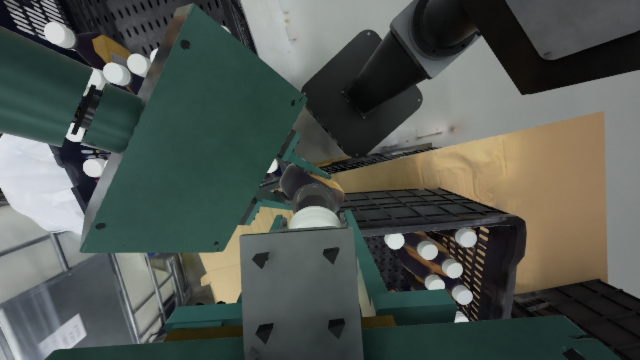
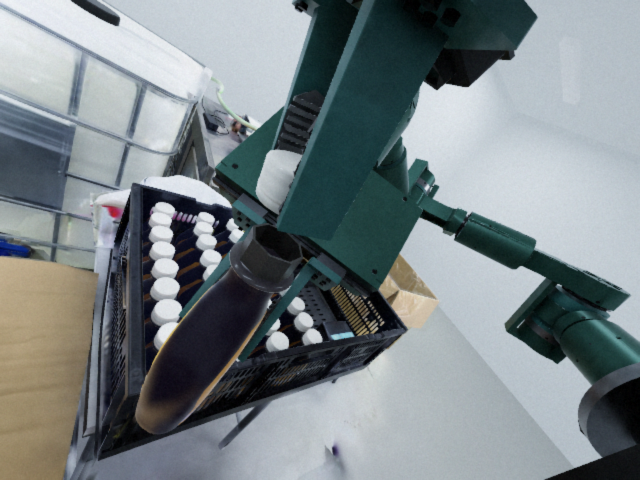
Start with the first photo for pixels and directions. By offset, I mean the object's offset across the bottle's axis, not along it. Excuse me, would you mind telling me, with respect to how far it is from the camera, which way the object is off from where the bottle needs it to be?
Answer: Too far from the camera
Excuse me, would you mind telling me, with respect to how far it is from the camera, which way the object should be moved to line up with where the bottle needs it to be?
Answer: Nearer the camera
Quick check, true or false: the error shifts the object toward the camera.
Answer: False
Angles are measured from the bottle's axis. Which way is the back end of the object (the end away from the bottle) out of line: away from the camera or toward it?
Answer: Away from the camera
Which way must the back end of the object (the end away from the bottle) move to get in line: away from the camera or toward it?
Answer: Toward it
